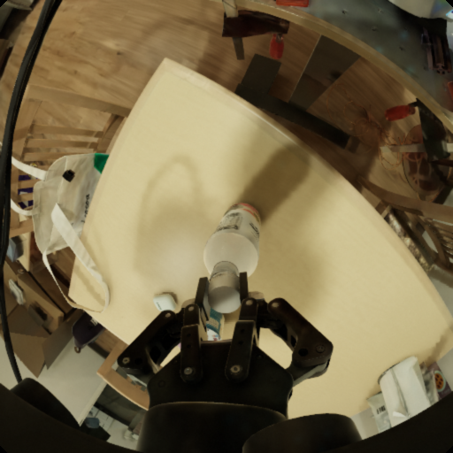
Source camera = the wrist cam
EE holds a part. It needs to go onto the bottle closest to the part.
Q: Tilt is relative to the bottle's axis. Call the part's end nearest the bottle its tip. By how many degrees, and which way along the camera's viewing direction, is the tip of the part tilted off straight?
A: 5° away from the camera
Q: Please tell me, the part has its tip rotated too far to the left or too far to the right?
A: Too far to the left.
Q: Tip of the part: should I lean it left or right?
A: Right.
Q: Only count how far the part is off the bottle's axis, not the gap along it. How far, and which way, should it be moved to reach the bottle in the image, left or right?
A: 4.3 mm left
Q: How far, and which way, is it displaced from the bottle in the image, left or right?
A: 4.3 mm right
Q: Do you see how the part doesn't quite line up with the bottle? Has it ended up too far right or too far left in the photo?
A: It's ended up too far right.
